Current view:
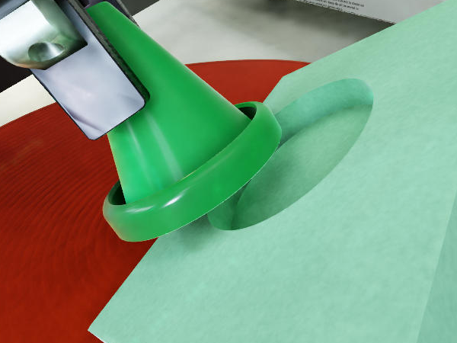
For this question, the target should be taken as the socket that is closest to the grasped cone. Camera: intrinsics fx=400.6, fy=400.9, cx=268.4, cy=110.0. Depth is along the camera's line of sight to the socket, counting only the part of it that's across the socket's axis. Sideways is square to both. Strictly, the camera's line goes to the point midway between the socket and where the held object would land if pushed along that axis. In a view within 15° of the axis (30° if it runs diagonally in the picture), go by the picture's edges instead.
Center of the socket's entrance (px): (284, 146)
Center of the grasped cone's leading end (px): (200, 174)
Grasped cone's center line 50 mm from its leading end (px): (124, 59)
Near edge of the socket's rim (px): (328, 174)
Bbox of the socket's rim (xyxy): [207, 78, 373, 230]
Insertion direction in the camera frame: [0.63, 0.73, 0.28]
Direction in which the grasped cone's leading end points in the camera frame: [0.48, 0.84, 0.26]
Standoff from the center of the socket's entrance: 9.0 mm
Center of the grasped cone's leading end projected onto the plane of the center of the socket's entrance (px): (216, 190)

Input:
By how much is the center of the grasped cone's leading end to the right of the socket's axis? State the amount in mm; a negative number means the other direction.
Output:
-29.1

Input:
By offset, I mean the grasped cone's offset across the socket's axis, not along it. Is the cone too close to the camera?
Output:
No.

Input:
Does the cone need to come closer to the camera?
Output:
Yes.

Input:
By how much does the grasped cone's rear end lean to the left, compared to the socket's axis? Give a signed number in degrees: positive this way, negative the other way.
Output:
-10

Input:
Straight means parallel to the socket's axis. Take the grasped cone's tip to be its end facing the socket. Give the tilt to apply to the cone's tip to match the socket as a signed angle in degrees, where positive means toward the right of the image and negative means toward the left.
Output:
+10°
